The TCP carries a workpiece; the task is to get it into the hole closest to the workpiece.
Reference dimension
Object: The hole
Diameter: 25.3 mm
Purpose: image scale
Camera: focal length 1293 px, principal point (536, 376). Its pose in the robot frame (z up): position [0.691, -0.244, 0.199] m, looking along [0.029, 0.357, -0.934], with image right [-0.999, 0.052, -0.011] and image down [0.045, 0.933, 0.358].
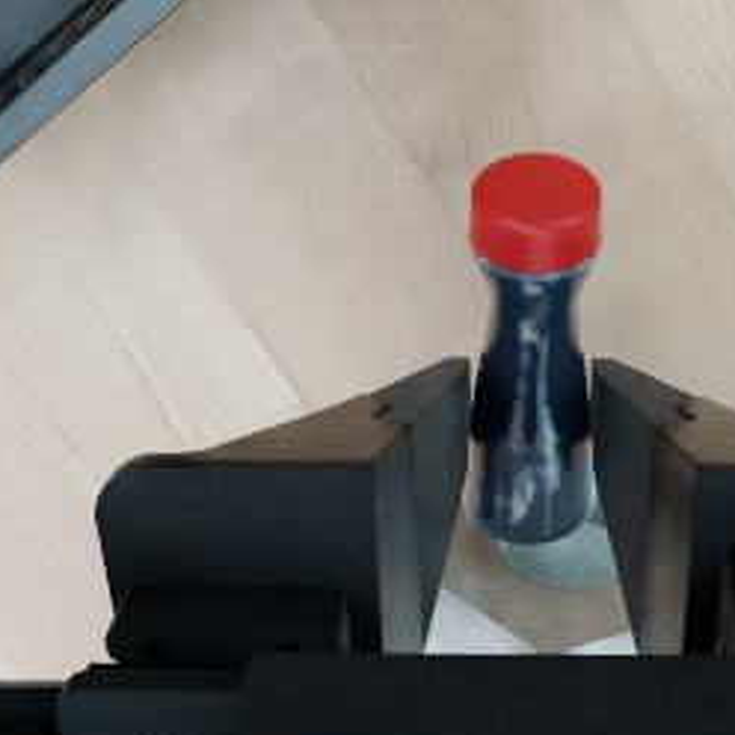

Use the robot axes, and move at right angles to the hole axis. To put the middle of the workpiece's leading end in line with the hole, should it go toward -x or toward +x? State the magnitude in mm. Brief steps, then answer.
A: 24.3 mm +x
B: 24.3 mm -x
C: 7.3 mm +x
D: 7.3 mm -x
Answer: Move to the right ≈ 7.4 mm, along [-1.00, 0.07, 0.01]
Move further from the camera ≈ -2.5 mm, along [-0.03, -0.30, -0.95]
x: 7.4 × -1.0 + -2.5 × -0.03 = -7.3 mm
=> D
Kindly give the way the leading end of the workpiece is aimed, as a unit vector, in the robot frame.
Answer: [0.07, 0.92, -0.38]
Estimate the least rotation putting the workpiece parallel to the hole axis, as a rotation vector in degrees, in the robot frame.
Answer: [5, 0, 1]
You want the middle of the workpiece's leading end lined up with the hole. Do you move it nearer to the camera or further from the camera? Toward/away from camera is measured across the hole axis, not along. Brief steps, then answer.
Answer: Leading end at (528, 495), hole at (571, 531)
Gap along the axis ≈ 5.8 mm
Pushed straight in, it lands at (528, 520)
Its miss has a component of 10.7 px further from the camera
Scale that way ≈ 4.21 px/mm
Offset = 10.7 / 4.21 = 2.5 mm
=> Nearer
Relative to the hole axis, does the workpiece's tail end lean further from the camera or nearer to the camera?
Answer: Nearer
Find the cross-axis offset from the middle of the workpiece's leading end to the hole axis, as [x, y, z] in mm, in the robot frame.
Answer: [-7.3, 1.3, 2.5]
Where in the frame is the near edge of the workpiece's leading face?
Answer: (526, 547)
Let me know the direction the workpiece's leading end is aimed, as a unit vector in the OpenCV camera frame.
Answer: [-0.02, 0.72, 0.69]
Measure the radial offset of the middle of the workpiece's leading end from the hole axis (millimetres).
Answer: 7.8 mm
